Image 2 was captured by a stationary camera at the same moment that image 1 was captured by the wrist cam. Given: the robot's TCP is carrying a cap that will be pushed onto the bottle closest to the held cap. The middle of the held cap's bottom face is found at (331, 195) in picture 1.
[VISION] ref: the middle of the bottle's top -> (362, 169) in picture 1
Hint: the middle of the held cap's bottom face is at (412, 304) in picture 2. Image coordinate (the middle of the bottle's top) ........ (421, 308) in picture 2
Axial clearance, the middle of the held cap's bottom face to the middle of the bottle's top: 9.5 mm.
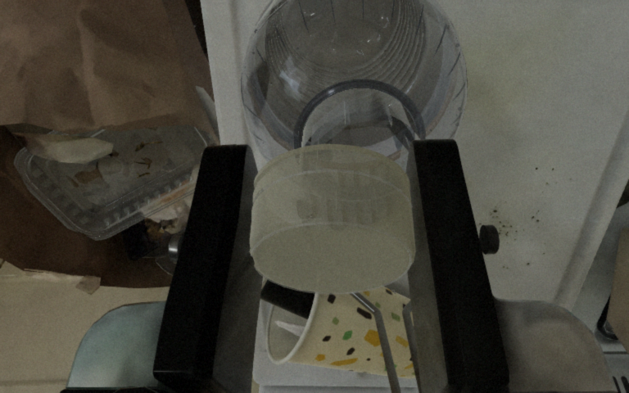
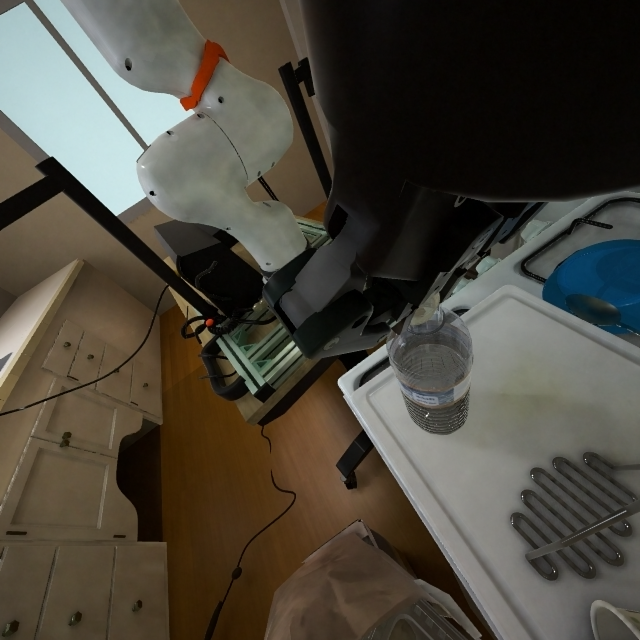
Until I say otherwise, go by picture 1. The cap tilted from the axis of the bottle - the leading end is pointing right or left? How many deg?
right, 3°
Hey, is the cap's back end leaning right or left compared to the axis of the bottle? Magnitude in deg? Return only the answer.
left, 3°
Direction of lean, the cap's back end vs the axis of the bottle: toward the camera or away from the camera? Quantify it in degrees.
away, 23°
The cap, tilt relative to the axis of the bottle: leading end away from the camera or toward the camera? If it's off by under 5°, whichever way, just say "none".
toward
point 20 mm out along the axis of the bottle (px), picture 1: (370, 231)
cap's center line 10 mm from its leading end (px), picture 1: (331, 246)
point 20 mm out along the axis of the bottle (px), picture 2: (418, 287)
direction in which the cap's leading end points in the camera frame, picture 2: [0.19, 0.32, 0.93]
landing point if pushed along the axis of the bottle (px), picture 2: (414, 313)
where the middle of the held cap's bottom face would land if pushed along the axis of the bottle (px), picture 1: (331, 169)
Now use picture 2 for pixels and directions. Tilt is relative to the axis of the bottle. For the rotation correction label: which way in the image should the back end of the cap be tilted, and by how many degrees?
Left, 12°
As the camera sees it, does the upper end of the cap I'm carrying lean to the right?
Yes
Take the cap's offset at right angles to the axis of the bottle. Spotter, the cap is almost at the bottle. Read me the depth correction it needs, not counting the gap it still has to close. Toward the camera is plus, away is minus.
-3.5 mm
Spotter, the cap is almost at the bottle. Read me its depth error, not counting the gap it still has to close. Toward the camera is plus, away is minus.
+3.5 mm
